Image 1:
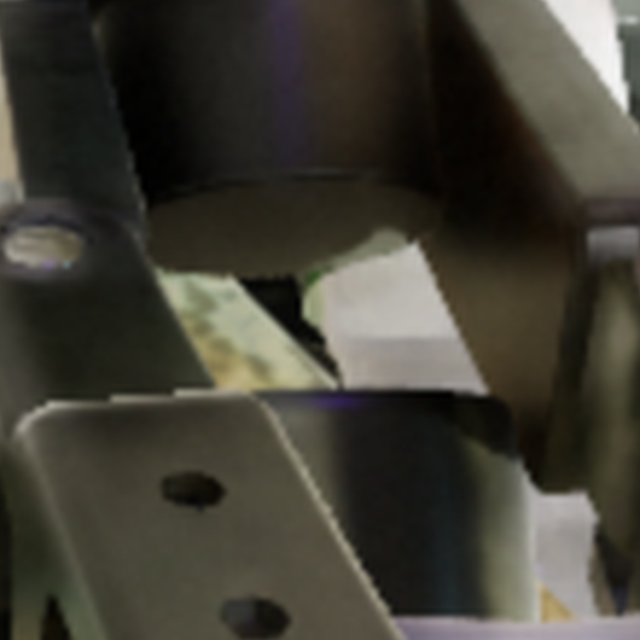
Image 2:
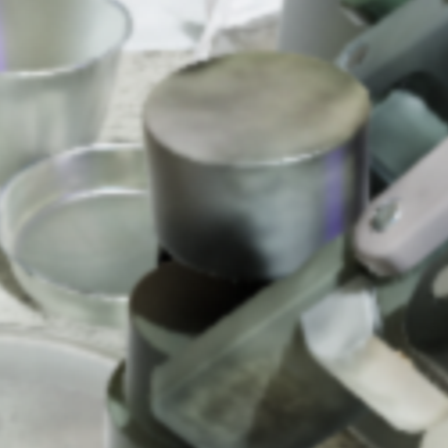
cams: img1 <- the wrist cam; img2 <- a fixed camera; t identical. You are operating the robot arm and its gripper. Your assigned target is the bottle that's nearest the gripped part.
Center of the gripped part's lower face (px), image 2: (258,219)
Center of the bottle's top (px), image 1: (275,231)
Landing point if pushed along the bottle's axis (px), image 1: (273,207)
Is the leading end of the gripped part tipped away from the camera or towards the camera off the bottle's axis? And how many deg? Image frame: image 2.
0 degrees
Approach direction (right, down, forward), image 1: [-0.02, -0.94, 0.34]
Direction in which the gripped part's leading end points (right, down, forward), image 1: [-0.01, -0.97, 0.23]
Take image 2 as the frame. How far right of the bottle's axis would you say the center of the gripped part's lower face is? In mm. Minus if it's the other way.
5.5
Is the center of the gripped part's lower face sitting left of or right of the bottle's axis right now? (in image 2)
Right
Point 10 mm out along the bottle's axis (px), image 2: (216,251)
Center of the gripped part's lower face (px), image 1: (294,414)
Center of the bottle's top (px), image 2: (211,306)
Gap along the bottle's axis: 15.2 mm
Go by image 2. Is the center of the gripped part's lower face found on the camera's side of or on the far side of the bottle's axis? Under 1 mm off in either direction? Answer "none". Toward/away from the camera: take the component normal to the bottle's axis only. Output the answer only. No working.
Far side
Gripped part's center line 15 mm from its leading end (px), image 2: (255,128)
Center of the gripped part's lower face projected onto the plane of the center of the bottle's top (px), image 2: (249,303)
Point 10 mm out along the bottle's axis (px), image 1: (288,361)
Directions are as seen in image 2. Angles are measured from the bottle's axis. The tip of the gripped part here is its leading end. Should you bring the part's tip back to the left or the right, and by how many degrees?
The left, 7°
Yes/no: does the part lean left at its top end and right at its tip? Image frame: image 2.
yes
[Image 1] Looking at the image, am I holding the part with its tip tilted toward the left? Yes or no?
No
